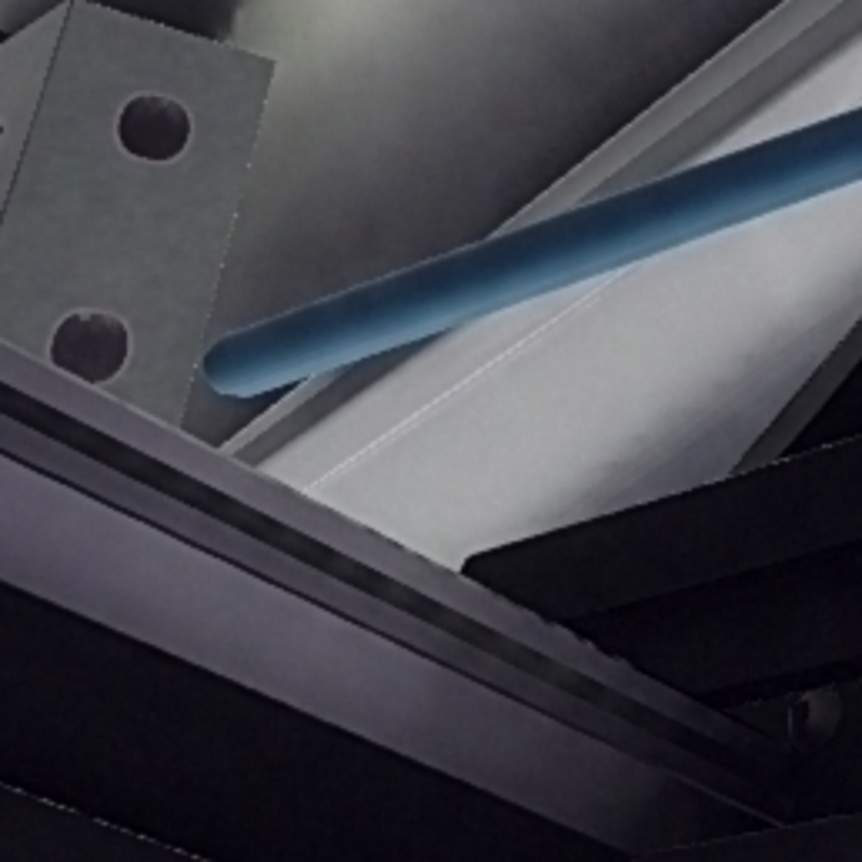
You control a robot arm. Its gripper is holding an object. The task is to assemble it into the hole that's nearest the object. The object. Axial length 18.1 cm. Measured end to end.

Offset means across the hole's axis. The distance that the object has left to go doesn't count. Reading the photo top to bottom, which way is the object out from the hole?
Toward the bottom
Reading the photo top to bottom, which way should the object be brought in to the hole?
Toward the top
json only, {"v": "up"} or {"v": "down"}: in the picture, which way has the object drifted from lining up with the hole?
{"v": "down"}
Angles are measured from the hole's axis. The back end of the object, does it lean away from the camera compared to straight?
Yes
